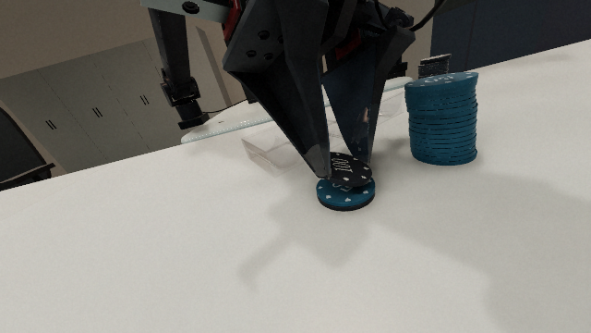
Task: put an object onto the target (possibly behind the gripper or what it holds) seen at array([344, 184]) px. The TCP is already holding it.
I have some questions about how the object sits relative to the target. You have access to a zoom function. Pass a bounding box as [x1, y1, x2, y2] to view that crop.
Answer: [290, 130, 400, 240]
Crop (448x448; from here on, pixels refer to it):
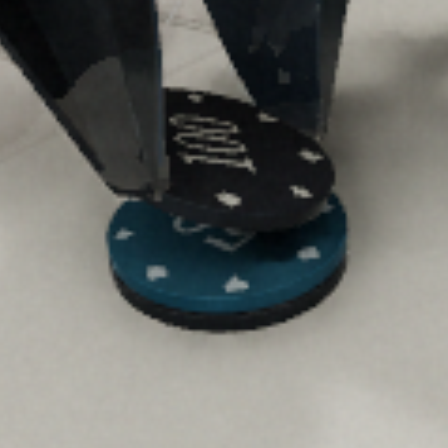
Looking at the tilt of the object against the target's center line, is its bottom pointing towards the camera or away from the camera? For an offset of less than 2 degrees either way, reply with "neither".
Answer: neither
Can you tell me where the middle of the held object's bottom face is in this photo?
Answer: (206, 158)
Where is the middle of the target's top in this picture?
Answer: (220, 221)
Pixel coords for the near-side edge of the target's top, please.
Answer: (231, 298)
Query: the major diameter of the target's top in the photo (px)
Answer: 239
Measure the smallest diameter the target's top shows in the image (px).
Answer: 136
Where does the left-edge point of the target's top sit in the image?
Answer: (105, 233)
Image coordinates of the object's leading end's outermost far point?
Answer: (199, 105)
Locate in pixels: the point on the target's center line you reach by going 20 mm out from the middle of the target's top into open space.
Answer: (206, 113)
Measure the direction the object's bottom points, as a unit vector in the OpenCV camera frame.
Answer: [-0.12, 0.86, 0.50]
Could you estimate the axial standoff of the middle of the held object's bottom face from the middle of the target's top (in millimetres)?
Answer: 11
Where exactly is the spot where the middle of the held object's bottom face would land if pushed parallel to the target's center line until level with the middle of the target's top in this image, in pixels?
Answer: (214, 217)
